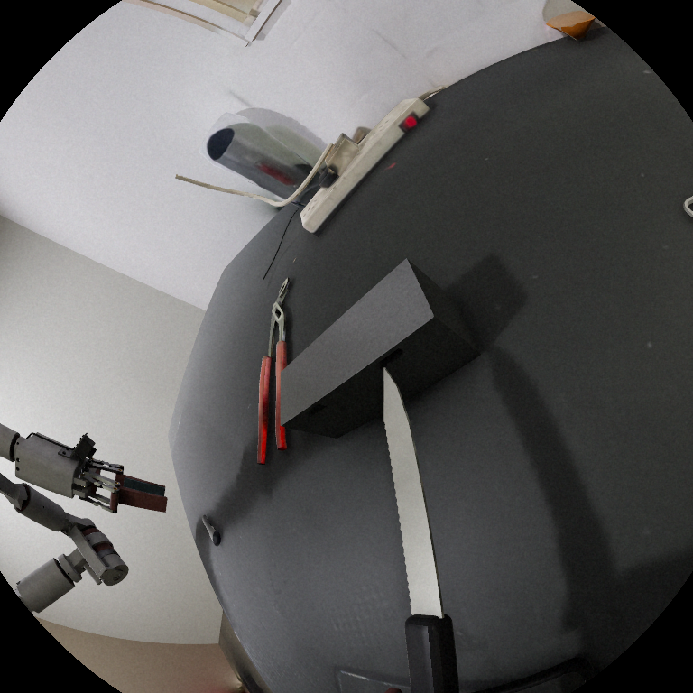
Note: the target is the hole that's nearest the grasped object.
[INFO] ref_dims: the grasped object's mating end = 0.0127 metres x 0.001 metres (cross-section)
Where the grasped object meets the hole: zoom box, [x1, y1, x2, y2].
[300, 310, 430, 440]
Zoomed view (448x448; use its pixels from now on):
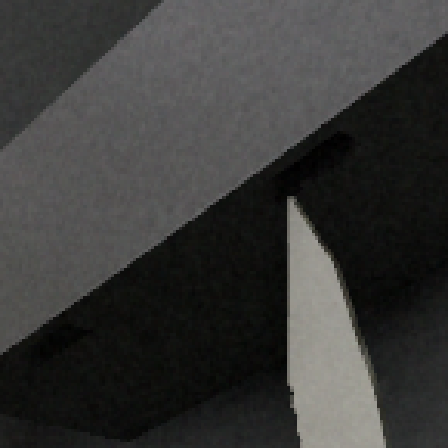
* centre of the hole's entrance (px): [307, 170]
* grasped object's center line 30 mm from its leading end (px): [329, 391]
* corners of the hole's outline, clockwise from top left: [249, 194], [339, 129], [366, 144], [277, 207]
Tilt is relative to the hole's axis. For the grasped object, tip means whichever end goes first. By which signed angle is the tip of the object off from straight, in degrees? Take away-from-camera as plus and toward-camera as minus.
+3.8°
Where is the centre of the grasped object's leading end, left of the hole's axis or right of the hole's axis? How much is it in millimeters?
left, 3.0 mm
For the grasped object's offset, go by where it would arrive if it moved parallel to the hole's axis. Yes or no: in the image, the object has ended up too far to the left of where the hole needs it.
Yes
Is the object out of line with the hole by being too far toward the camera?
Yes
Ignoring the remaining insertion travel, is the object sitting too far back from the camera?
No.
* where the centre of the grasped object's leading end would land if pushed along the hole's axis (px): [283, 161]
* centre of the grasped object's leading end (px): [291, 196]
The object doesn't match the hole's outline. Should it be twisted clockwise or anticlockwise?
clockwise
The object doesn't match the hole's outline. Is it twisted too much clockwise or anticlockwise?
anticlockwise
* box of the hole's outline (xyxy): [249, 129, 366, 207]
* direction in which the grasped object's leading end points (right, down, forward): [-0.08, -0.74, 0.67]
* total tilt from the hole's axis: 4.1°
